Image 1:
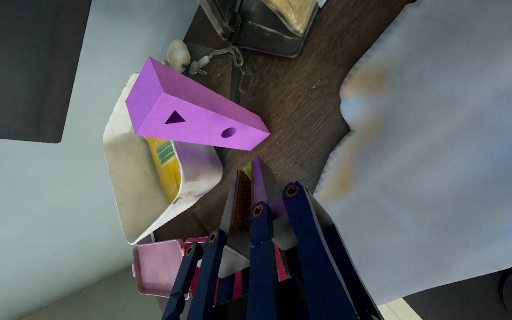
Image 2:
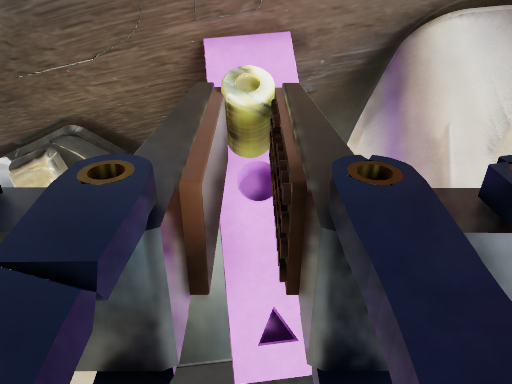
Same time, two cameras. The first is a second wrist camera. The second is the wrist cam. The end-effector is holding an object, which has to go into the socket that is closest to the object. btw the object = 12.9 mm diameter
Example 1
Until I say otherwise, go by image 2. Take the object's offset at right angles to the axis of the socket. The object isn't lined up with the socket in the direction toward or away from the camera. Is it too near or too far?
Too near
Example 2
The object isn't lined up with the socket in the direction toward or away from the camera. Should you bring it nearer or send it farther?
Farther
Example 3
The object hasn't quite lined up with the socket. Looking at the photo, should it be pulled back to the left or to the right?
It should be pulled back to the right.
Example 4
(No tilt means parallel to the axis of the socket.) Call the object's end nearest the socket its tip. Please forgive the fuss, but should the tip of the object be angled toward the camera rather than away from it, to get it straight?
No
